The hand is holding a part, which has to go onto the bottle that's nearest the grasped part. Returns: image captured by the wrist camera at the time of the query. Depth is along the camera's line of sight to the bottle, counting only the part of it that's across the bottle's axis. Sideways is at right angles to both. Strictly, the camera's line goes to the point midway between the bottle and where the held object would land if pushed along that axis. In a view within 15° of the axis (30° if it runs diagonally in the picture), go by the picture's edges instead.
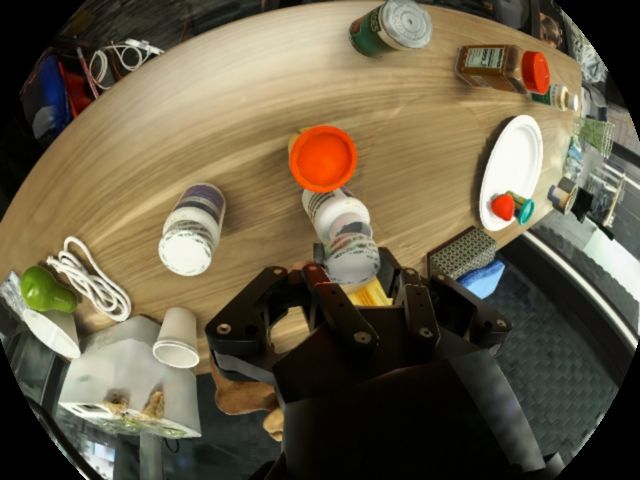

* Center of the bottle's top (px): [353, 238]
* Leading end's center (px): [350, 251]
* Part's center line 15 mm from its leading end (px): [352, 266]
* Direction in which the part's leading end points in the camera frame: [0.00, -0.67, 0.74]
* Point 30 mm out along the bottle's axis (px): [371, 263]
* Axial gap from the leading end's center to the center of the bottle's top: 7.0 mm
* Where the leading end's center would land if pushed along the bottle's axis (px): [347, 246]
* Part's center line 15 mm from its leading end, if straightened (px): [358, 264]

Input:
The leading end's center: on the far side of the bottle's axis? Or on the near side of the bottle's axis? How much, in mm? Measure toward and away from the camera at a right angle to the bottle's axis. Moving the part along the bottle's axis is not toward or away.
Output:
Far side, 2.3 mm

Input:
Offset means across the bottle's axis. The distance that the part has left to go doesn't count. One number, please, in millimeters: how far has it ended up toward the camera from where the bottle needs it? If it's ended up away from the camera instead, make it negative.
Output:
-2.3 mm

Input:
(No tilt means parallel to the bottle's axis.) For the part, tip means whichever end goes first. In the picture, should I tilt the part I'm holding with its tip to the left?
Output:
Yes

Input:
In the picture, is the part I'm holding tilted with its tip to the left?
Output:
No

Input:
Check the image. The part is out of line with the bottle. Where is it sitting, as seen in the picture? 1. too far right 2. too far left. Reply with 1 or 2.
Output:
2

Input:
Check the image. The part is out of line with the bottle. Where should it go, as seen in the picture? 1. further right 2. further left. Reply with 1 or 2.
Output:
1
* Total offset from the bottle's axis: 7.7 mm
